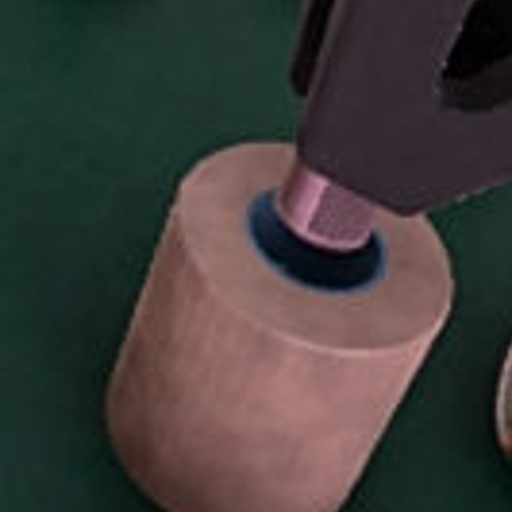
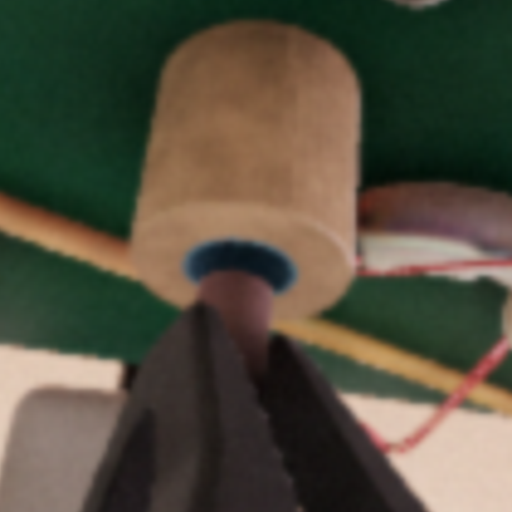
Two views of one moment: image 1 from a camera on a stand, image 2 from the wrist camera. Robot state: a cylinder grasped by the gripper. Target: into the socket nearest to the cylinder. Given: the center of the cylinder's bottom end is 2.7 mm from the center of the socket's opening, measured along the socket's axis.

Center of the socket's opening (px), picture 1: [316, 238]
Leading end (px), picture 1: [319, 219]
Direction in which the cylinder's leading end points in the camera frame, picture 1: [-0.33, 0.80, 0.49]
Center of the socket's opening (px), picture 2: [239, 271]
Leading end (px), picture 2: [235, 289]
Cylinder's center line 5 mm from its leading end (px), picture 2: [231, 319]
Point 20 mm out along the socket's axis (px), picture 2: [225, 404]
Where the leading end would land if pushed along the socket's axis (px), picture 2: [237, 272]
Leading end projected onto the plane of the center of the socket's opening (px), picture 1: [311, 237]
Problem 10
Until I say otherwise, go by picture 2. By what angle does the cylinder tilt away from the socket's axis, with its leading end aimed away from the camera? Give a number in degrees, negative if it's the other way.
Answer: +5
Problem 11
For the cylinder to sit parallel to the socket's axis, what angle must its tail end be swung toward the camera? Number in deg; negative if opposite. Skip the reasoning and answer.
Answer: -5
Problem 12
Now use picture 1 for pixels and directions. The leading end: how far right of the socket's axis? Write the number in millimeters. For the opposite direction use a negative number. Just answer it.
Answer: -0.5
